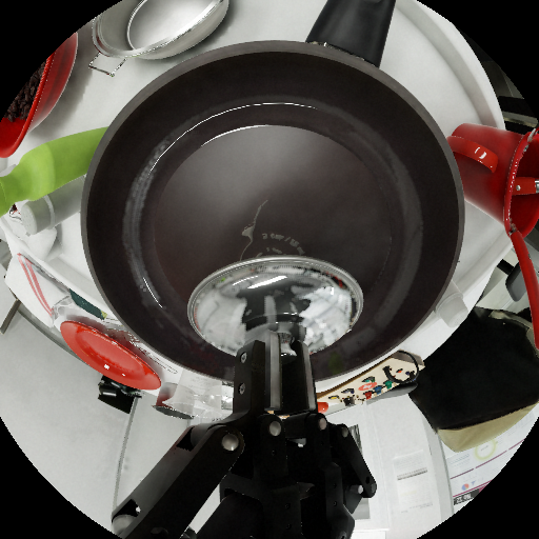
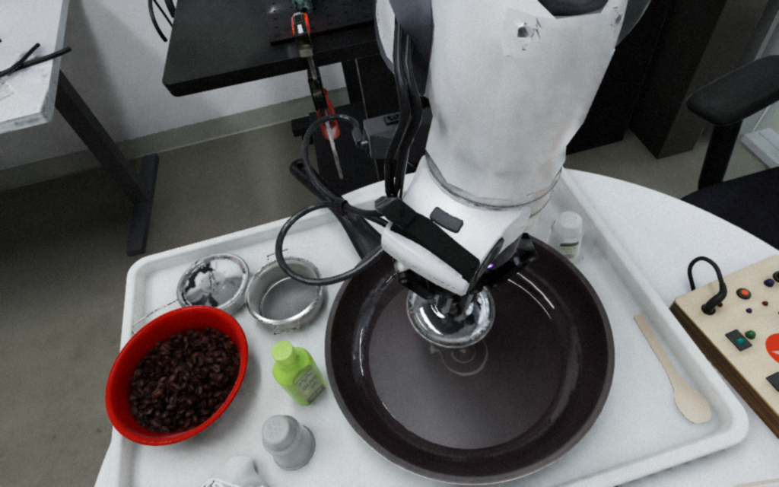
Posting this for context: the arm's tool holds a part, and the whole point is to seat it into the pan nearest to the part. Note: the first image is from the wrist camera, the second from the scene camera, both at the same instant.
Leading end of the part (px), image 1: (276, 321)
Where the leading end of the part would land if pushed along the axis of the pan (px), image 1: (275, 283)
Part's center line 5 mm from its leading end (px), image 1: (277, 329)
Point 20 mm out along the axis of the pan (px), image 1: (274, 323)

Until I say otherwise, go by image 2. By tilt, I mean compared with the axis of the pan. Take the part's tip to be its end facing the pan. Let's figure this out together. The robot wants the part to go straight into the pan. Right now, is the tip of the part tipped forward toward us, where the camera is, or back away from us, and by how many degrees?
Back away from us, 2 degrees.

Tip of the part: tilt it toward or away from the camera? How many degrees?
Toward, 2°

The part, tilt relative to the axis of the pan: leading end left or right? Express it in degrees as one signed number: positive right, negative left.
-7

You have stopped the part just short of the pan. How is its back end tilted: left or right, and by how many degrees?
Right, 7°
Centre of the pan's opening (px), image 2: (462, 328)
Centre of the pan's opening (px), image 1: (274, 300)
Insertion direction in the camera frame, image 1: [0.00, -0.59, 0.80]
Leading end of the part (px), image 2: (450, 306)
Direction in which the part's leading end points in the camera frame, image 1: [-0.04, -0.69, 0.72]

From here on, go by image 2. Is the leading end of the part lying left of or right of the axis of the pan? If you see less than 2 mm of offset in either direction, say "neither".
Left

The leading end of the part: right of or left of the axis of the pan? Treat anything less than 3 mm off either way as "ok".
Left
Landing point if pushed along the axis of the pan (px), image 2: (450, 320)

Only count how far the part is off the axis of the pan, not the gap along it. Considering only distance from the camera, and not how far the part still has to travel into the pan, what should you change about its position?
Move it closer to the camera

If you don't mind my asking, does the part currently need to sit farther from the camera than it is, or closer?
closer
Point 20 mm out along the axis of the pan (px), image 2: (462, 319)
